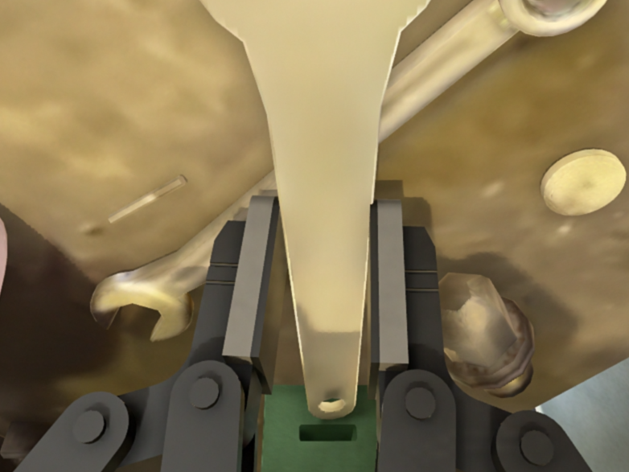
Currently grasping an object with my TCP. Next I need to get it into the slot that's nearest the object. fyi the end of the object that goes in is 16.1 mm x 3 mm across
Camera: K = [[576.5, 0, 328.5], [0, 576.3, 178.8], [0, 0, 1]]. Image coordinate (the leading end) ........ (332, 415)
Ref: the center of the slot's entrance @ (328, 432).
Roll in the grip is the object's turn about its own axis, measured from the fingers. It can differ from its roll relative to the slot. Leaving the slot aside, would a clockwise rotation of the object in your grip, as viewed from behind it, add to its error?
No
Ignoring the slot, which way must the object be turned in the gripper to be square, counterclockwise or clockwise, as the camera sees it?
It must be turned clockwise in the gripper.
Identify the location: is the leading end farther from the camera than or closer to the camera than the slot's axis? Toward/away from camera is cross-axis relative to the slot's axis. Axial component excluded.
farther
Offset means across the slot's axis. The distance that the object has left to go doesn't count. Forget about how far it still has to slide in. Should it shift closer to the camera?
Yes
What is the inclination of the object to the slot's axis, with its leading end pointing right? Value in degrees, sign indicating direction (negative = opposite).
4
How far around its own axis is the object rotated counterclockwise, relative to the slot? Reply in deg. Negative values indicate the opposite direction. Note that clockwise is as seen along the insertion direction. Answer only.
4
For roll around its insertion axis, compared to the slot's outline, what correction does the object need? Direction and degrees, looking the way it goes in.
Clockwise 4°
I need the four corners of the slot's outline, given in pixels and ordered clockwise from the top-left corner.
(299, 424), (356, 424), (357, 441), (298, 441)
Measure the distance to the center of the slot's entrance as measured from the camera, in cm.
20.0 cm
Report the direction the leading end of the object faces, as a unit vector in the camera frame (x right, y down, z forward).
[0.02, 0.75, 0.67]
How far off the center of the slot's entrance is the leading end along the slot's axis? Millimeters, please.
1 mm
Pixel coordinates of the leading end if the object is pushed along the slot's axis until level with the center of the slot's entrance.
(331, 417)
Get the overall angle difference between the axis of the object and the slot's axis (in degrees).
4°
